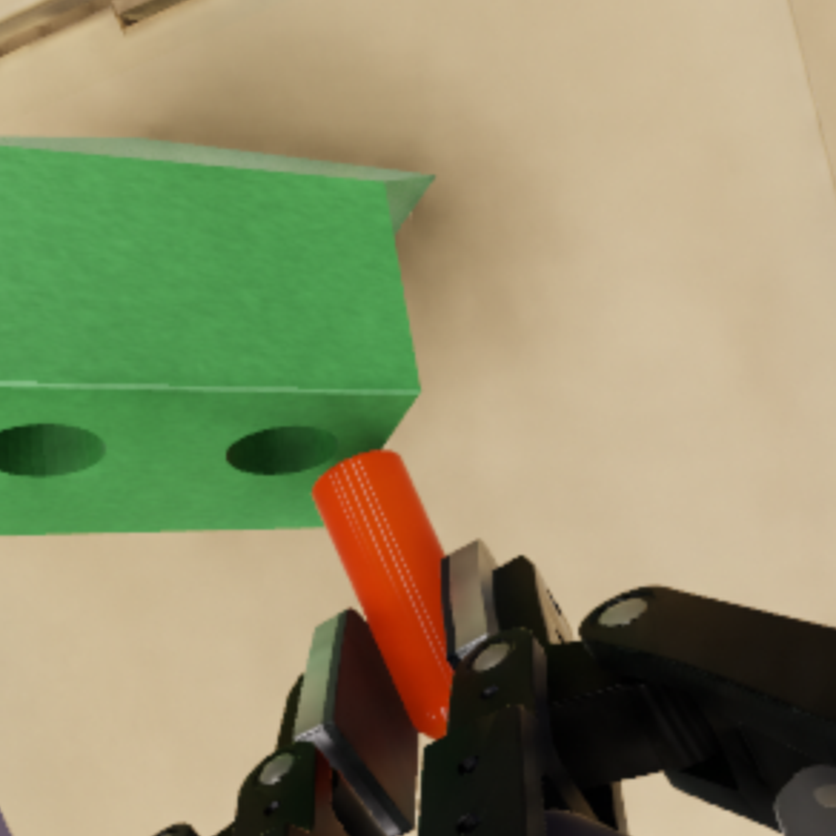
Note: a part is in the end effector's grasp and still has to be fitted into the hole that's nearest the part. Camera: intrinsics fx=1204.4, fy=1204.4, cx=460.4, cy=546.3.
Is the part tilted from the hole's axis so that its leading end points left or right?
left
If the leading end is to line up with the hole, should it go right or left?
left
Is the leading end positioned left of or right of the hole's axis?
right
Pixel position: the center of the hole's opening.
[283, 451]
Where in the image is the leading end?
[356, 475]
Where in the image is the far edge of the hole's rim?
[287, 474]
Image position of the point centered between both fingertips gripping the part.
[426, 624]
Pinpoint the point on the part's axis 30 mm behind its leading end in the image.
[425, 630]
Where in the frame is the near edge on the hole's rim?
[278, 427]
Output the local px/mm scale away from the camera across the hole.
2.5
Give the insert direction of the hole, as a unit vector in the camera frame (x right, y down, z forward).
[-0.17, -0.93, 0.32]
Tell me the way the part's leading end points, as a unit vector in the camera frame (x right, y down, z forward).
[-0.40, -0.86, 0.31]
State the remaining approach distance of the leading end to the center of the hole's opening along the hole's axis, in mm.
6.1 mm
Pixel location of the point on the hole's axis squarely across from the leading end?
[287, 484]
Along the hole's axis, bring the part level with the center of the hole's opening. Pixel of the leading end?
[351, 442]
